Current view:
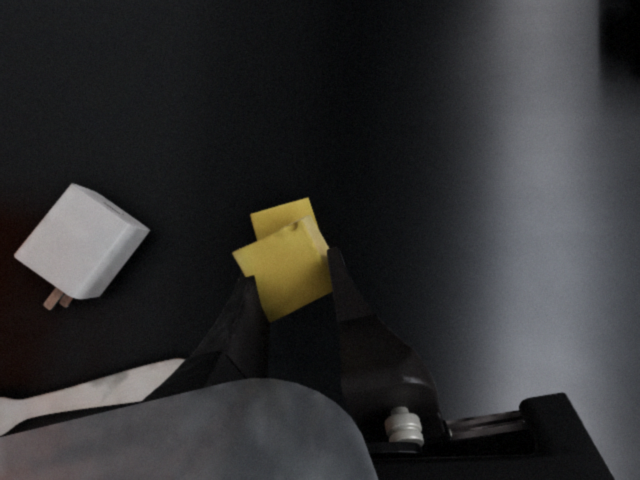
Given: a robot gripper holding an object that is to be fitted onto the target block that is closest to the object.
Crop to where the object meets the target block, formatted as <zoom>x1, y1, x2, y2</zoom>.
<zoom>180, 170, 410, 400</zoom>
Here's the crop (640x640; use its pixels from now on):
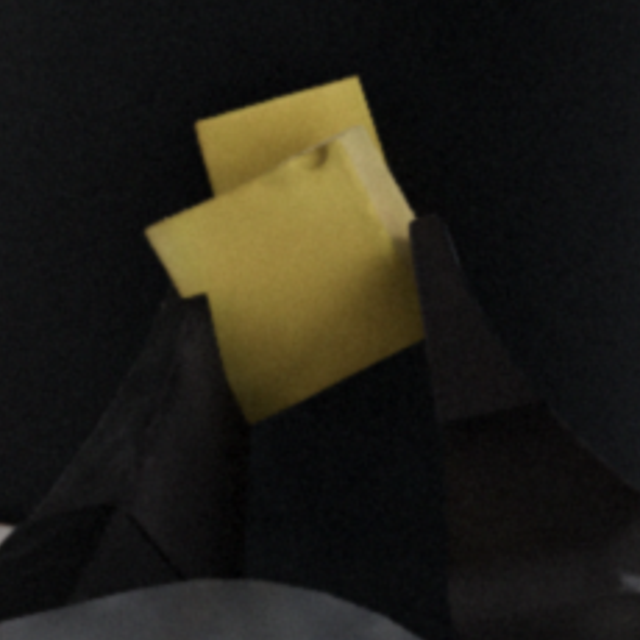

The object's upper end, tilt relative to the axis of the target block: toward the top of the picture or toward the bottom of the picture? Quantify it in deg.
Down, 12°

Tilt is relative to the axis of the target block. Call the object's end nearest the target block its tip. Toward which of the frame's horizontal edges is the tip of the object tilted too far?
Toward the top edge

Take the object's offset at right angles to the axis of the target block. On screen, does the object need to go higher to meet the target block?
Yes

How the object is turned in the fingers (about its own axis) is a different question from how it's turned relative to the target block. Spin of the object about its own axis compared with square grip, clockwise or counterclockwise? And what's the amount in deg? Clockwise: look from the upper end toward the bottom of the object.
Counterclockwise, 14°

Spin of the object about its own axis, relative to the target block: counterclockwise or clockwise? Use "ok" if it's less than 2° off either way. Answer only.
Counterclockwise

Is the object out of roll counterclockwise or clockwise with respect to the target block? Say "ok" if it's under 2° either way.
Counterclockwise

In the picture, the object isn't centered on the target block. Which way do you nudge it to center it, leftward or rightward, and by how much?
Leftward, 6.0 mm

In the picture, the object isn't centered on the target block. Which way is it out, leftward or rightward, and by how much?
Rightward, 6.0 mm

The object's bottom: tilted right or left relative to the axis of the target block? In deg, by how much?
Right, 9°

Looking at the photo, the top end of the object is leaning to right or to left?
left

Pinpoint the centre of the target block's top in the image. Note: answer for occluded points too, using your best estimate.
(299, 179)

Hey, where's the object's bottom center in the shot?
(329, 245)

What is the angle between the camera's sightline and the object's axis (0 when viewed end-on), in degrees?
14°

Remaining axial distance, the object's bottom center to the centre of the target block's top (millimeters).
Unclear from nearly end-on: roughly 0 to 12 mm. A look from the side would settle it.

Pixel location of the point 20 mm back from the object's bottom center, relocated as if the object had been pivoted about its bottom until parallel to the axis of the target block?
(326, 240)

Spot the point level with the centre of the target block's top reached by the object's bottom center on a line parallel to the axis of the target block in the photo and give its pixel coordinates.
(329, 246)
